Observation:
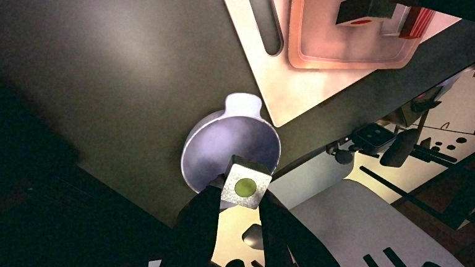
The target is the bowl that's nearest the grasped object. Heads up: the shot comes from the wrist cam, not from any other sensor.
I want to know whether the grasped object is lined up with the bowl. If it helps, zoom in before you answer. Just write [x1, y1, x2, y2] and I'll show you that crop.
[140, 60, 320, 240]
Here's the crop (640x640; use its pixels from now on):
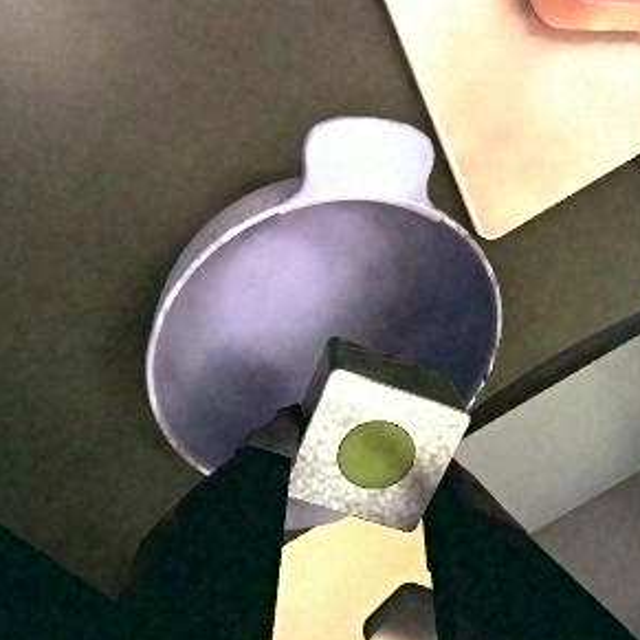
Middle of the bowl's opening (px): (339, 366)
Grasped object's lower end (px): (366, 410)
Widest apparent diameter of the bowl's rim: 357 px
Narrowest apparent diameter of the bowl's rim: 277 px
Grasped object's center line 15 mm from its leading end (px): (372, 440)
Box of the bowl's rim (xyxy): [154, 200, 497, 492]
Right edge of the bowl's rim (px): (495, 294)
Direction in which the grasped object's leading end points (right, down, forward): [-0.08, -0.25, 0.97]
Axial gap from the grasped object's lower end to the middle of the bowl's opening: 24 mm
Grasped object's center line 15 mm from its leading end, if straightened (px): (383, 449)
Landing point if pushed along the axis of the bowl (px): (343, 360)
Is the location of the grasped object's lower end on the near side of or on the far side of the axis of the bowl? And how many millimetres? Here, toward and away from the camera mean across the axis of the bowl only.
1 mm to the near side
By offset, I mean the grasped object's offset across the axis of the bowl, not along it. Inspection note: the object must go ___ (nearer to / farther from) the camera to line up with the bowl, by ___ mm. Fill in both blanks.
Farther from, 1 mm
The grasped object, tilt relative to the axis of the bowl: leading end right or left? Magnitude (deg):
7° right
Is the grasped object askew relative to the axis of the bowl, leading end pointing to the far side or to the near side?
Far side
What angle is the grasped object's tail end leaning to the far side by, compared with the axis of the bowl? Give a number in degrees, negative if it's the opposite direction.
-15
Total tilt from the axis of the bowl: 16°
